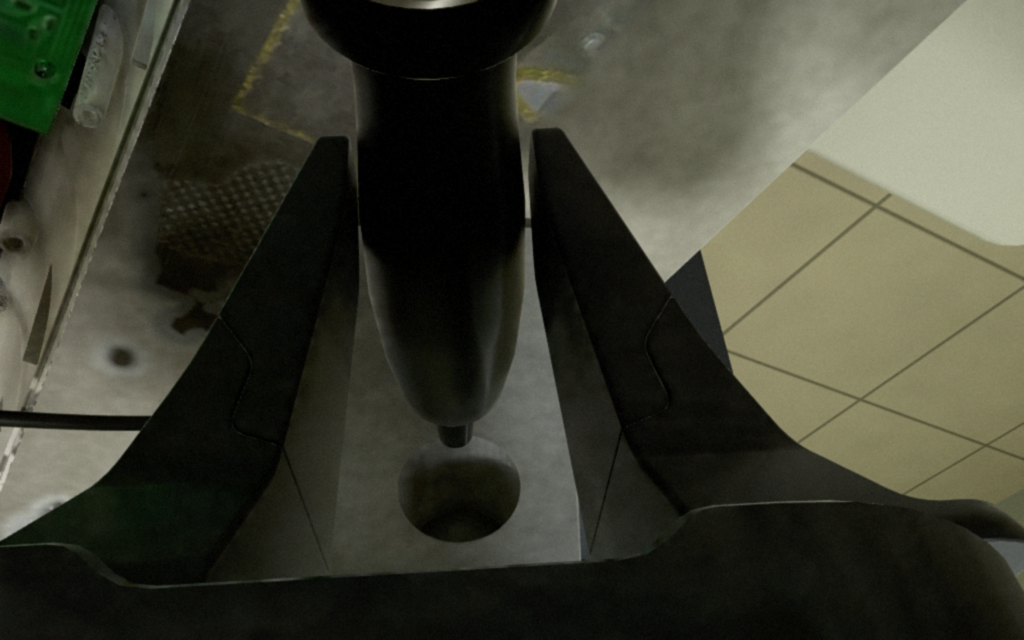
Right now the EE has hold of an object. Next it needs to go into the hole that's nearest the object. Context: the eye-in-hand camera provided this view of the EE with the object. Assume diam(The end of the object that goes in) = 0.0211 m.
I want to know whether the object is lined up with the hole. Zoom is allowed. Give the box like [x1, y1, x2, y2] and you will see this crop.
[170, 50, 760, 640]
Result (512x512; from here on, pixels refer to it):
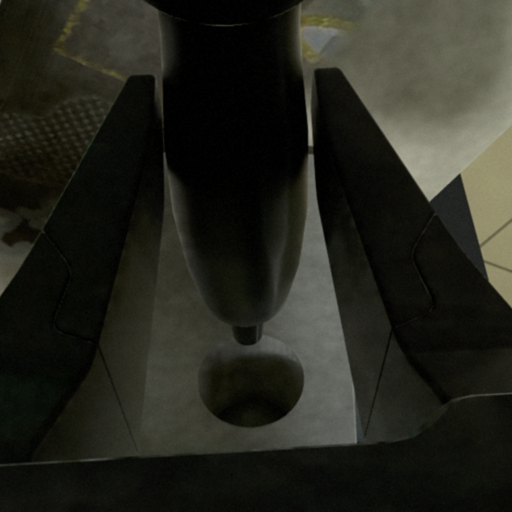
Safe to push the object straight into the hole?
No. Tilt the object's tail end 11° farther from the camera, pivoting on its leading end. Shift the object 2 mm closer to the camera. Then slide it straight in.
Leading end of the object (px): [247, 331]
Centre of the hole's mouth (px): [250, 378]
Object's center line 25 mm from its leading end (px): [245, 287]
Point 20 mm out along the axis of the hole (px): [249, 335]
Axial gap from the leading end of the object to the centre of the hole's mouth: 19 mm
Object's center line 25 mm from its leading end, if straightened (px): [245, 267]
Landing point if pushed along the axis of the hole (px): [249, 371]
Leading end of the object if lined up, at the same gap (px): [249, 338]
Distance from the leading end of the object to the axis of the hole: 2 mm
